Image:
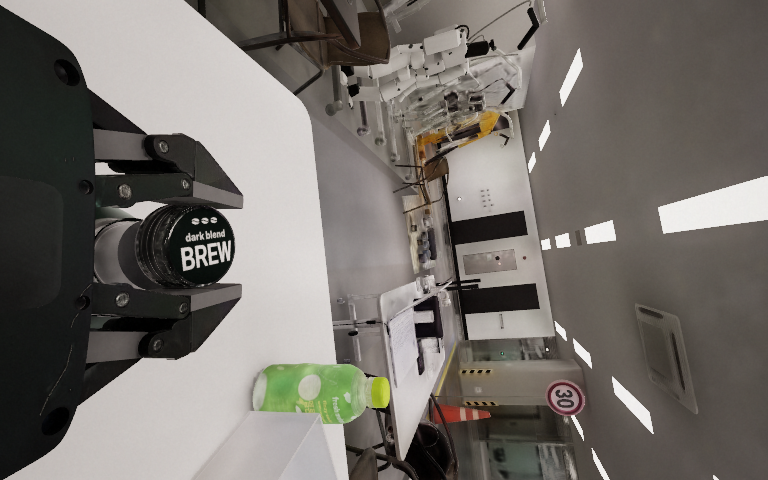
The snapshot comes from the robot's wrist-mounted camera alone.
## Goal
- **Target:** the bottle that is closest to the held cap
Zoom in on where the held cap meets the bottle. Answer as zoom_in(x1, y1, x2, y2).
zoom_in(100, 150, 260, 310)
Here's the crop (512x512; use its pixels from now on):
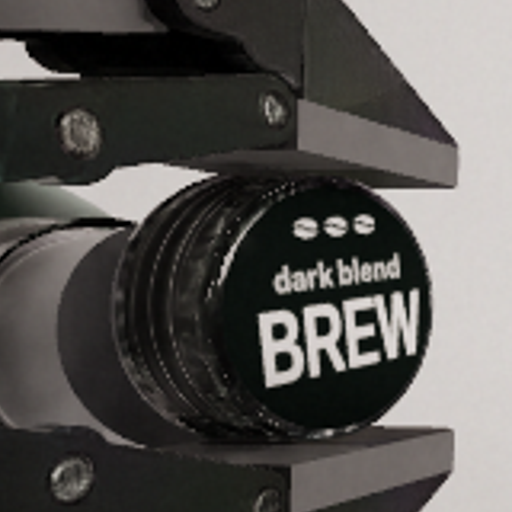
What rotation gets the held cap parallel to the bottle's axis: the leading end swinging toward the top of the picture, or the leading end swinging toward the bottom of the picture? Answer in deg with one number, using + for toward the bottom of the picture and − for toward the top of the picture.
8
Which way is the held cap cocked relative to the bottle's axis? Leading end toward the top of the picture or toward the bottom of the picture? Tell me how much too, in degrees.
8 deg up
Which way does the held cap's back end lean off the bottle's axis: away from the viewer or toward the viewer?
toward
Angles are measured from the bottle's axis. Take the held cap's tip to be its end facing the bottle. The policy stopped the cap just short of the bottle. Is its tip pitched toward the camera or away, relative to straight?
Its tip is pitched away from the camera.
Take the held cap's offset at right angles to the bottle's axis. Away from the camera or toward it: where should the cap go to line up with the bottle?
Toward it
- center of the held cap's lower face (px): (243, 307)
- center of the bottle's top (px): (184, 335)
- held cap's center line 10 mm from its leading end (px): (296, 307)
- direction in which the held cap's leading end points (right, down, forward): [-0.95, 0.01, 0.31]
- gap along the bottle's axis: 9.2 mm
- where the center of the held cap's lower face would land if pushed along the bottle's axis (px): (196, 315)
